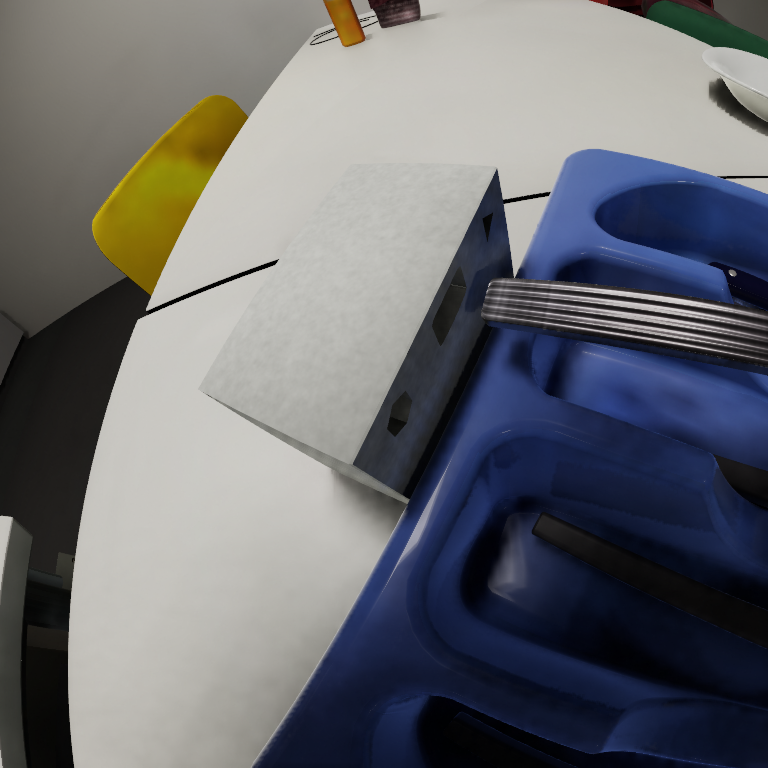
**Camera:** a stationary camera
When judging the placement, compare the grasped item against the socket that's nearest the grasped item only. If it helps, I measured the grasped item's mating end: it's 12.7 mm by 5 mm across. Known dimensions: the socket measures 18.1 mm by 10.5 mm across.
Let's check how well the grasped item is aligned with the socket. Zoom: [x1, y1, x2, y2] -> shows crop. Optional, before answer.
[410, 120, 700, 410]
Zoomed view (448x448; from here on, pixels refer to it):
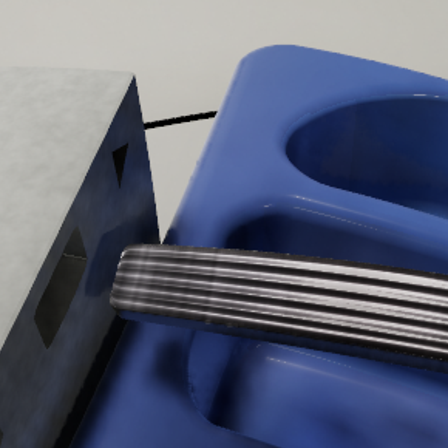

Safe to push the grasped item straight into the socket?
No. Swing the grasped item's rear end 6° toward the bottom of the picture and 9° to the far side, pivoting on its leading end. Roll it 10° clockwise, as seen from its rear end. Move the grasped item 3.0 mm toward the bottom of the picture and 6.4 mm to the near side. Then guide it straight in.

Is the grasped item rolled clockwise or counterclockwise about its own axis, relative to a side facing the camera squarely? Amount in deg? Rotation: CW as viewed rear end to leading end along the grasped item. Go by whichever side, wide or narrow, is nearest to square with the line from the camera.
Clockwise, 26°

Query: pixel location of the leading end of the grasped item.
(120, 280)

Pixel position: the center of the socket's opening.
(63, 287)

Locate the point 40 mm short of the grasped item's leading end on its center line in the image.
(377, 312)

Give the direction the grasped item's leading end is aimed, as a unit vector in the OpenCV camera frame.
[-0.77, -0.18, 0.61]

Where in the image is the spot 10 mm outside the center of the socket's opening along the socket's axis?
(124, 300)

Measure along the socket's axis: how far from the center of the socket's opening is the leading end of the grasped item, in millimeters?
6.9 mm

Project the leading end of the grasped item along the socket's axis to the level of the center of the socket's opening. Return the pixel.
(80, 271)

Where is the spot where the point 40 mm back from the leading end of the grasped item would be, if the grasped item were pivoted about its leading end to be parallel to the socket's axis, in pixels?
(370, 343)

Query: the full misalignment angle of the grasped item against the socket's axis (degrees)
10°
